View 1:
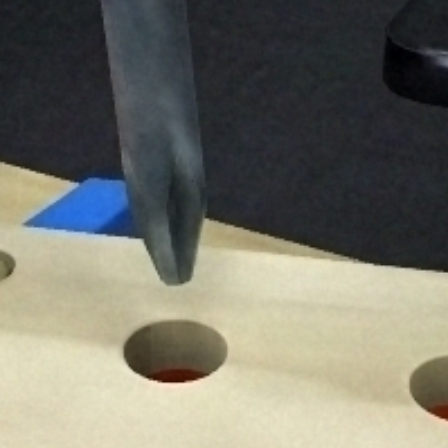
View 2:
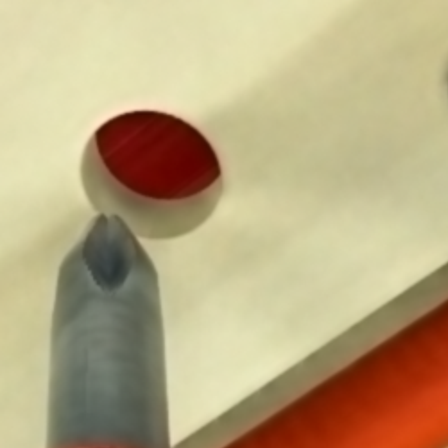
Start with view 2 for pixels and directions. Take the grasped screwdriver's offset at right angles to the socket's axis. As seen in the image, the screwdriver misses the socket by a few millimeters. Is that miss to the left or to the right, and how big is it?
To the left, 3 mm

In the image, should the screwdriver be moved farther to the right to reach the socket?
Yes

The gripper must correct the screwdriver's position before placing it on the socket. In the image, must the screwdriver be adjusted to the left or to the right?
To the right

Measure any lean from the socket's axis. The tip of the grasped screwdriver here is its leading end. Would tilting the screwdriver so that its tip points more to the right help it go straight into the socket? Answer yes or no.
yes
